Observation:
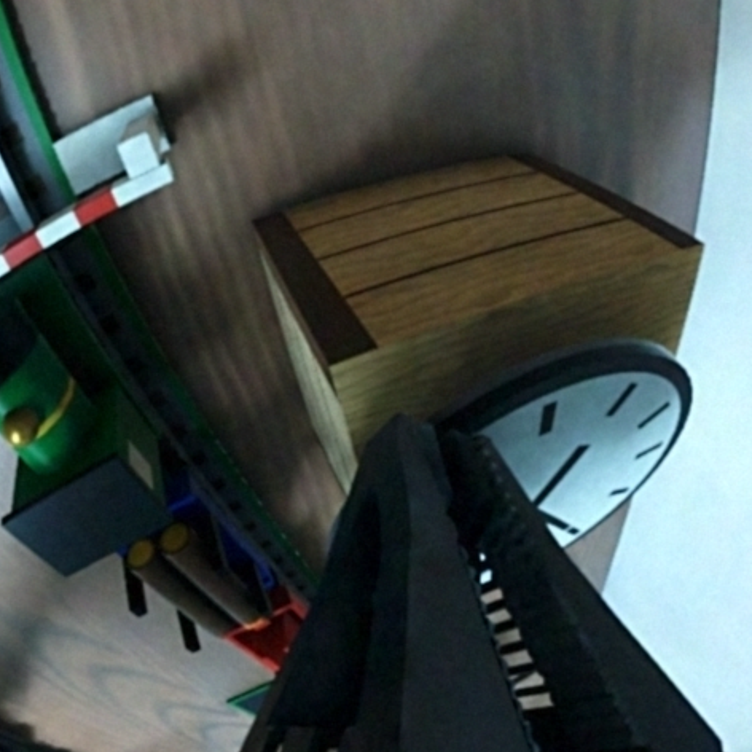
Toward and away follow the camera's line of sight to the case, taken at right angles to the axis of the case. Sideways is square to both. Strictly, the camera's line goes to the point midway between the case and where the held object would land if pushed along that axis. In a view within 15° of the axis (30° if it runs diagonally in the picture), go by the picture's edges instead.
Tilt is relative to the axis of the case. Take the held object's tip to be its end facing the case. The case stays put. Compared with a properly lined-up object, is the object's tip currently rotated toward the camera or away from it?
The tip is rotated 5° toward the camera.
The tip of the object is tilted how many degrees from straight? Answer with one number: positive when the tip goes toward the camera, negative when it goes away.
+5°
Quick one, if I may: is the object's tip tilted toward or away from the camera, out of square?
Toward
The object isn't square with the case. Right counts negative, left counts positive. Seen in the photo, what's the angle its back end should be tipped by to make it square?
-6°
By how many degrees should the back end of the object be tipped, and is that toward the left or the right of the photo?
6°, toward the right.
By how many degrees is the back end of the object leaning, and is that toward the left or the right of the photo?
6°, toward the left.
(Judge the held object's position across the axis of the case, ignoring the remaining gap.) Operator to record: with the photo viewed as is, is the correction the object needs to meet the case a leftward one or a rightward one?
Rightward
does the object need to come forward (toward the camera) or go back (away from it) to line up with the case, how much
back, 23.7 mm
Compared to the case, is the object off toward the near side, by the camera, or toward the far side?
Toward the near side, 23.7 mm.
